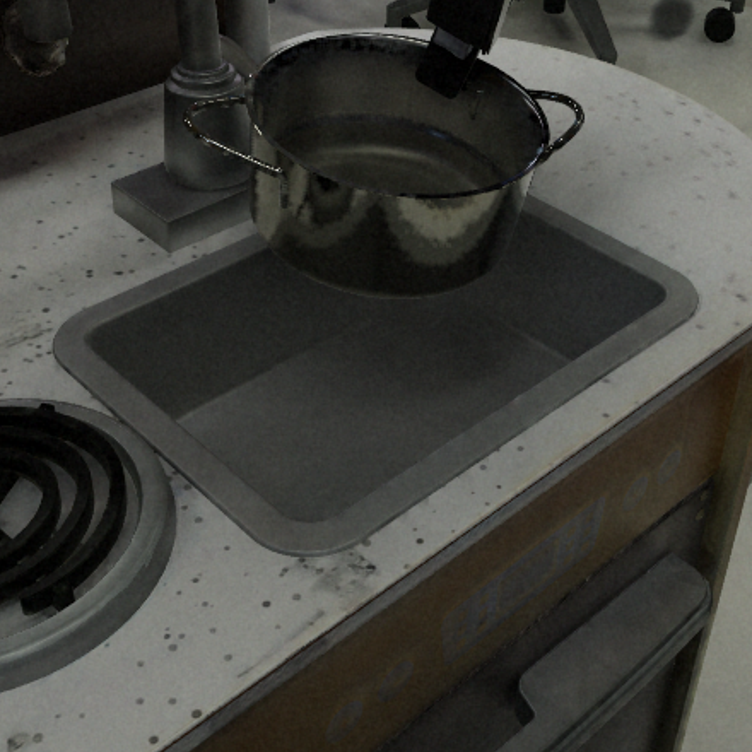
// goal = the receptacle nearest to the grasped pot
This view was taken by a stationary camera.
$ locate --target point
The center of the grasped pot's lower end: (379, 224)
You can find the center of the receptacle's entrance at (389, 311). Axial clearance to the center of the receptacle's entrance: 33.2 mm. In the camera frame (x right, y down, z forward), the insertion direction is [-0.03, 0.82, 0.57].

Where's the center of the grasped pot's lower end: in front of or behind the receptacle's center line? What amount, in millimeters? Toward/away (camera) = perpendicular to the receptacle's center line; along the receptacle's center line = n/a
21 mm behind
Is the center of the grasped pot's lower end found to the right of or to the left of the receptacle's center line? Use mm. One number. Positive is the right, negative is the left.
-5
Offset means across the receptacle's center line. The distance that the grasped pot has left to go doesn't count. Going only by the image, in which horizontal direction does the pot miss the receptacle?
Leftward
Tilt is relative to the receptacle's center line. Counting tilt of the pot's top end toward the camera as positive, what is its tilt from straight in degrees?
4°
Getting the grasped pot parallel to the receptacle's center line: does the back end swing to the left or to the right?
Left
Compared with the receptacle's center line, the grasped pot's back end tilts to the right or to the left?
Right
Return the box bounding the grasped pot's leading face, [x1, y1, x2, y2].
[264, 159, 491, 299]
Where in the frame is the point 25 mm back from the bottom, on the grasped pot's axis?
(387, 179)
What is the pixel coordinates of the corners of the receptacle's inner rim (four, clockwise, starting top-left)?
(74, 334), (443, 165), (680, 291), (306, 533)
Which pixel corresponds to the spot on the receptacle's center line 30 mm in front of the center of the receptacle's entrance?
(389, 256)
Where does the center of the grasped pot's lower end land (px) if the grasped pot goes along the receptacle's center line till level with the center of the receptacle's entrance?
(379, 284)
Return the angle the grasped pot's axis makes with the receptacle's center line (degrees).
9
